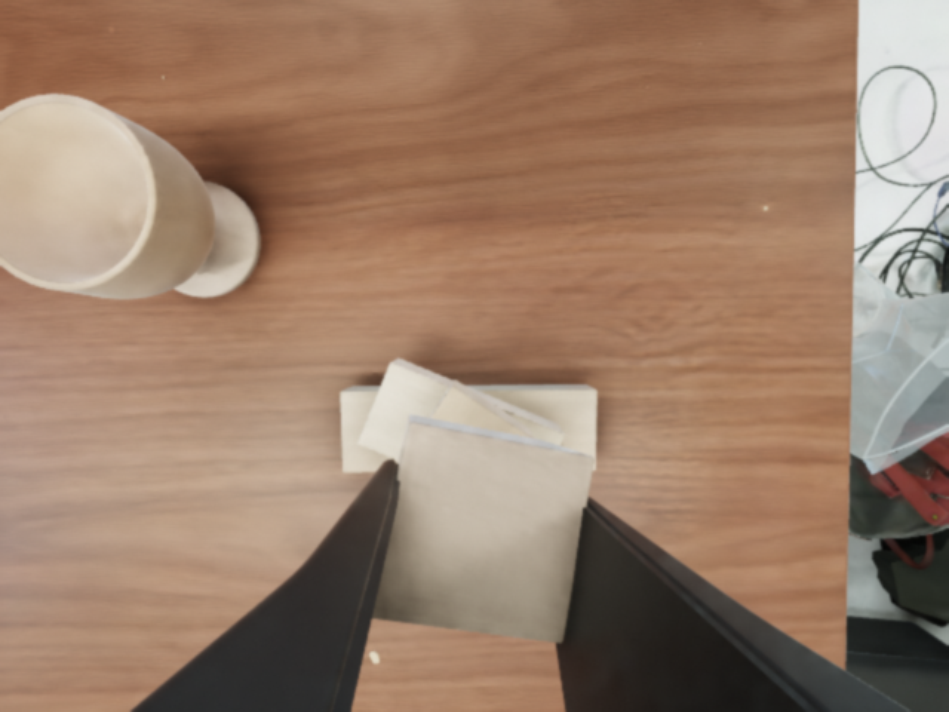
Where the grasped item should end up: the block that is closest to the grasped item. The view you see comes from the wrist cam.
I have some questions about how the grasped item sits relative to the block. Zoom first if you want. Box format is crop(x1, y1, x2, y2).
crop(340, 270, 710, 640)
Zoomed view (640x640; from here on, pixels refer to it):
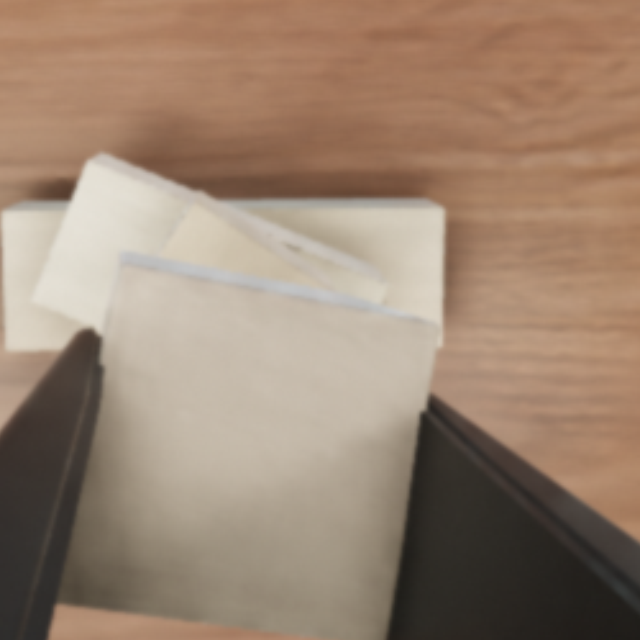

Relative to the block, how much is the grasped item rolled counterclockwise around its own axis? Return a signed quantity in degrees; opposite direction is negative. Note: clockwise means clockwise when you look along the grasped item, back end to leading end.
21

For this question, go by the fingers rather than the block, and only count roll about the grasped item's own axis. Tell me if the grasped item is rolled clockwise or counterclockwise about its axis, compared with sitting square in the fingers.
clockwise

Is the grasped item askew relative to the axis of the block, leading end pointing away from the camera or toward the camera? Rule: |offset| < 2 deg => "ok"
away

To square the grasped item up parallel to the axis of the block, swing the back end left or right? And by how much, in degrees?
left, 8 deg

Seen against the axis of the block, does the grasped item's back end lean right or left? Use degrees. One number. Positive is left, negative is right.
-8

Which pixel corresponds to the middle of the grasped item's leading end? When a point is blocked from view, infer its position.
[213, 386]

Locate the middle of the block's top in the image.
[218, 322]

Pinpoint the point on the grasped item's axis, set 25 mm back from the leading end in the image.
[249, 449]

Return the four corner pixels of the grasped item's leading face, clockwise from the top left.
[118, 248], [349, 294], [307, 523], [66, 485]

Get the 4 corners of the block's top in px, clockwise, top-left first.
[193, 198], [342, 296], [242, 443], [95, 348]

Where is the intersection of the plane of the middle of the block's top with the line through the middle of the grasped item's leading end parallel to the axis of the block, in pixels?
[218, 318]

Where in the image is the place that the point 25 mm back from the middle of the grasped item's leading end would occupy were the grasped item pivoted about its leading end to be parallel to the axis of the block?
[205, 491]
